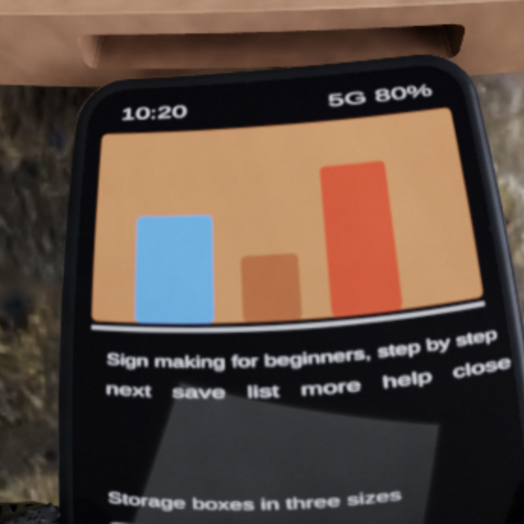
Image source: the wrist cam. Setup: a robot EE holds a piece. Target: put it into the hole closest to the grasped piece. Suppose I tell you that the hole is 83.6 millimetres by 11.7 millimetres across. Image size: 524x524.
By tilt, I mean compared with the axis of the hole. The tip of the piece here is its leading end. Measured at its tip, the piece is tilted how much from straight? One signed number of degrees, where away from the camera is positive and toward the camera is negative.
-10°

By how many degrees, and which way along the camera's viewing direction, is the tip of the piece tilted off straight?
10° toward the camera

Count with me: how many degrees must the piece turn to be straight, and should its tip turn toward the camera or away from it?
10 degrees, away from the camera.

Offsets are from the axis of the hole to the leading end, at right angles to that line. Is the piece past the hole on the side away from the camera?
Yes

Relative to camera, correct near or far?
Near

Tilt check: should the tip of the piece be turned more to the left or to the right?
right

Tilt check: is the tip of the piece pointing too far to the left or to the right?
left

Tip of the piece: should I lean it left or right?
Right.

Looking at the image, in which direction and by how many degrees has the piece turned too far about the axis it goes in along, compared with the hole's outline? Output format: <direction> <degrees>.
counterclockwise 4

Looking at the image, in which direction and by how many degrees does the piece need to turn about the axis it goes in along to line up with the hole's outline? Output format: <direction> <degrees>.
clockwise 4

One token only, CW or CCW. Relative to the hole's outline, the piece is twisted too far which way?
CCW
